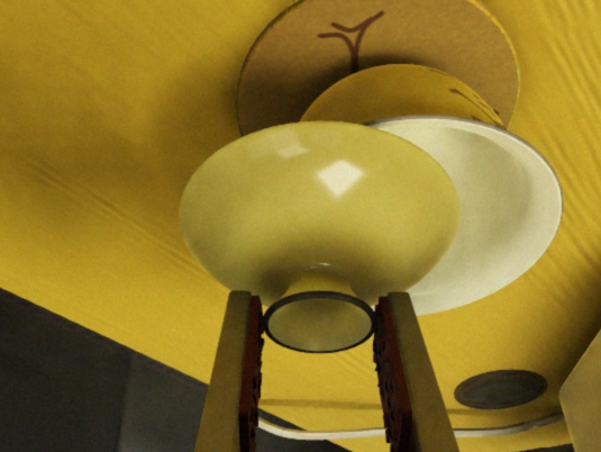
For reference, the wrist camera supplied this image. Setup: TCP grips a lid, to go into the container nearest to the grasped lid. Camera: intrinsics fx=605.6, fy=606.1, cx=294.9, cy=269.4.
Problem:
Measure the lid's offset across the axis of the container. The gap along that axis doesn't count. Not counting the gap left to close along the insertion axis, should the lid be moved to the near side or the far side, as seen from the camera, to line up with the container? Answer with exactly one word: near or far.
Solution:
far
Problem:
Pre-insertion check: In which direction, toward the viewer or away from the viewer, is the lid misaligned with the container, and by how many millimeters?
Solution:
Toward the viewer, 16 mm
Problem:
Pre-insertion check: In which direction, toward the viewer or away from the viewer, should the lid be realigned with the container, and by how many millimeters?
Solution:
Away from the viewer, 16 mm
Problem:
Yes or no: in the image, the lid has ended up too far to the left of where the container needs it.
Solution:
Yes
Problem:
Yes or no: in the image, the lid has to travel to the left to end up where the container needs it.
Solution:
No
